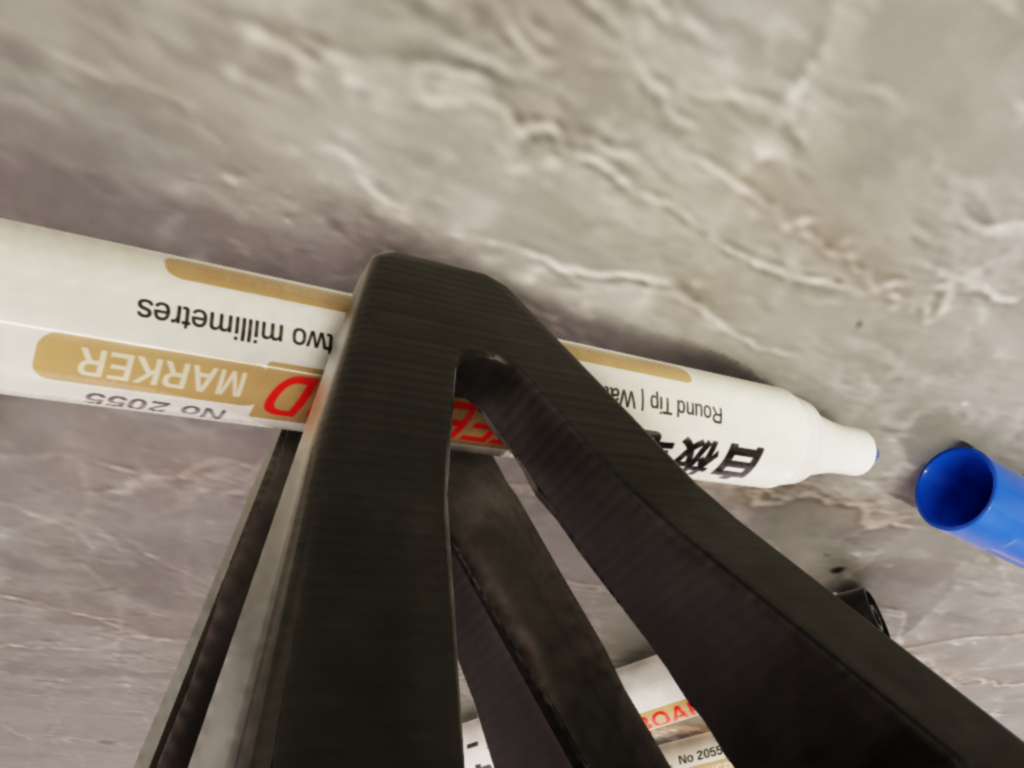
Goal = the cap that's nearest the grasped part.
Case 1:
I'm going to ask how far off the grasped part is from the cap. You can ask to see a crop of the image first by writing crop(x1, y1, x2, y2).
crop(654, 240, 1024, 610)
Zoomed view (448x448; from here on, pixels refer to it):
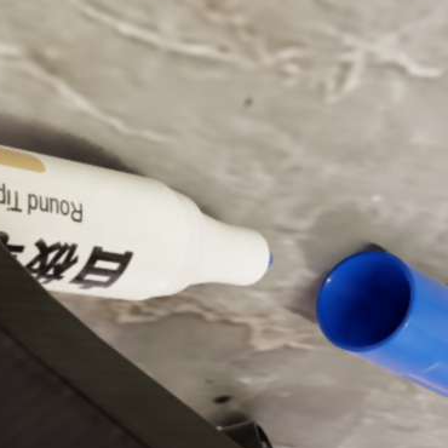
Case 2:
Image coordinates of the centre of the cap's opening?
(363, 300)
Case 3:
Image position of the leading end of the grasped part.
(270, 261)
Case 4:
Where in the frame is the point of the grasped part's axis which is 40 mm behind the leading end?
(30, 220)
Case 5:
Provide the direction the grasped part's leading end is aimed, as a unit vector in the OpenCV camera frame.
[0.83, 0.15, 0.53]
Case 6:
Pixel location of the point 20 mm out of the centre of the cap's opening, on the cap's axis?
(265, 249)
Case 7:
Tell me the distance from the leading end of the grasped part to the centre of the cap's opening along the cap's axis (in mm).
20 mm
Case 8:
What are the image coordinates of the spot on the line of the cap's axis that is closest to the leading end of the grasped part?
(264, 249)
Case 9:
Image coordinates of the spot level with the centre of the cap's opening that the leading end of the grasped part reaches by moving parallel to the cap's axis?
(369, 312)
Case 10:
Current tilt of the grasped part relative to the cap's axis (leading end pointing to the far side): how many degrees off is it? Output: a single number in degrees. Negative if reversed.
+8
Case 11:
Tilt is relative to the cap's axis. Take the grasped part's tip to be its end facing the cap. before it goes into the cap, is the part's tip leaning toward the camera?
no
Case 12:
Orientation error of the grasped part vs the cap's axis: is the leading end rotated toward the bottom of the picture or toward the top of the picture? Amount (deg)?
Up, 11°
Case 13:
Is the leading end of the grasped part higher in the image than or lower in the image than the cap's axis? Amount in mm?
Lower, 1 mm
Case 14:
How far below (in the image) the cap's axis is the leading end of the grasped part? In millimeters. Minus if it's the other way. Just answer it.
+1
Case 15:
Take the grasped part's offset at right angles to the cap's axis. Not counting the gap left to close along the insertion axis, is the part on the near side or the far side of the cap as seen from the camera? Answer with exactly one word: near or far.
near
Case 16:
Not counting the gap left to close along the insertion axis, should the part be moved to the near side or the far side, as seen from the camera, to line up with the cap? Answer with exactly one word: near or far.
far
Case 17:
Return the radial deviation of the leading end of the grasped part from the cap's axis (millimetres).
2 mm
